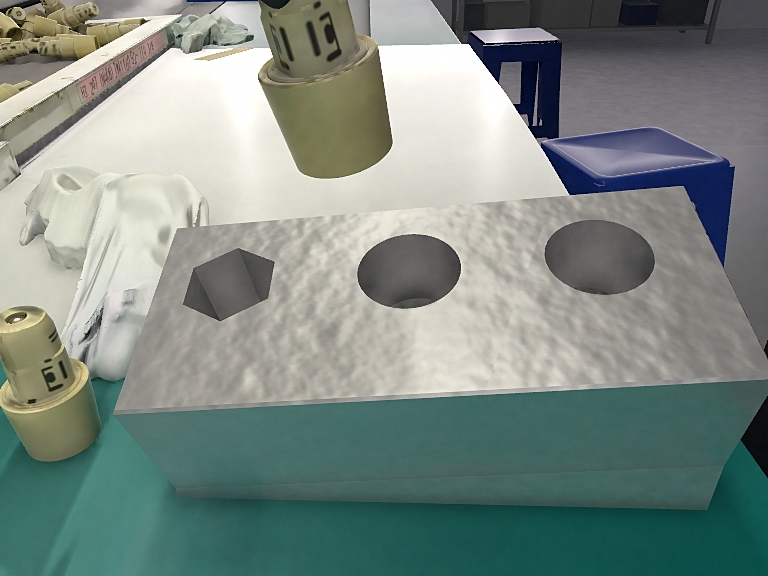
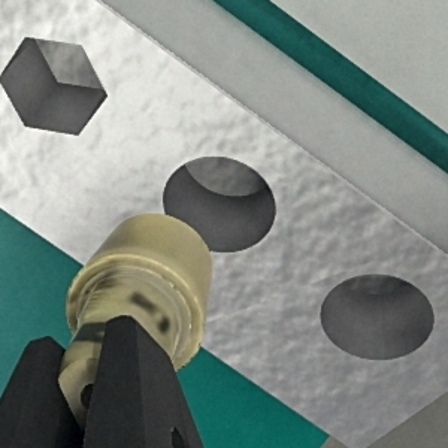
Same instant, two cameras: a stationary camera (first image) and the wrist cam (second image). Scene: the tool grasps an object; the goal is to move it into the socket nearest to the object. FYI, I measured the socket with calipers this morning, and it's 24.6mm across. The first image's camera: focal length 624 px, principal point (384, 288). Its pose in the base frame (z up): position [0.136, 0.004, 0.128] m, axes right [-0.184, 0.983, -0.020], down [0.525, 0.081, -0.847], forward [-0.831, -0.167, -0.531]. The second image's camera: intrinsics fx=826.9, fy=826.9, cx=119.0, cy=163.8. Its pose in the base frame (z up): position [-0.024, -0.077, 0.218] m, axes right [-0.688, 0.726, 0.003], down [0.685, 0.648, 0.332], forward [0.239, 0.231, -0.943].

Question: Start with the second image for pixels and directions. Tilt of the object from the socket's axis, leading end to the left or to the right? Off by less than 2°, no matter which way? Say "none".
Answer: Right
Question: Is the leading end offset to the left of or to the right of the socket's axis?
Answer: Left
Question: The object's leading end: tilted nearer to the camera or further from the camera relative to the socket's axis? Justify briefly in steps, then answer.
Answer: If it were straight, the object would be seen about 38° from end-on
It's seen about 30° from end-on
Its rear end leans 38 - 30 = 8° nearer to the camera, so its leading end points further from the camera
Answer: Further
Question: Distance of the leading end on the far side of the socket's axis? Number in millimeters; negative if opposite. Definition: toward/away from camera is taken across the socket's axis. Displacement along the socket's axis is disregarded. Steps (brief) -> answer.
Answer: The second image: leading end at (158, 263), socket at (218, 206)
The first image: leading end at (344, 152), socket at (408, 269)
Let g be the gap along the axis, d the offset away from the second image's camera, and s the offset to the right in the second image
s ≈ -8.3 mm
In the second image it looks 12.6 mm out along the axis: 0.54 g + 0.84 d + 0.04 s = 12.6
In the first image it looks 25.0 mm out along the axis: 0.69 g - 0.68 d + 0.23 s = 25.0
Solving: g = 33.2 mm, d = -5.9 mm
Answer: -5.9
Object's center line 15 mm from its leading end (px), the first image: (323, 82)
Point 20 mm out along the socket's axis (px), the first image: (400, 204)
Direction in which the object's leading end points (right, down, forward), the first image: [0.22, 0.74, 0.64]
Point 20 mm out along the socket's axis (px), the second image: (205, 259)
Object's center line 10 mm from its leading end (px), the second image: (146, 290)
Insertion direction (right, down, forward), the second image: [0.23, -0.48, 0.85]
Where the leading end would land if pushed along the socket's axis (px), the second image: (187, 173)
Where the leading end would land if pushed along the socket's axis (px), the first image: (367, 265)
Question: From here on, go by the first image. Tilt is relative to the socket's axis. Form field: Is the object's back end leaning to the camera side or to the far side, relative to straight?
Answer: The back end leans 7° to the far side.
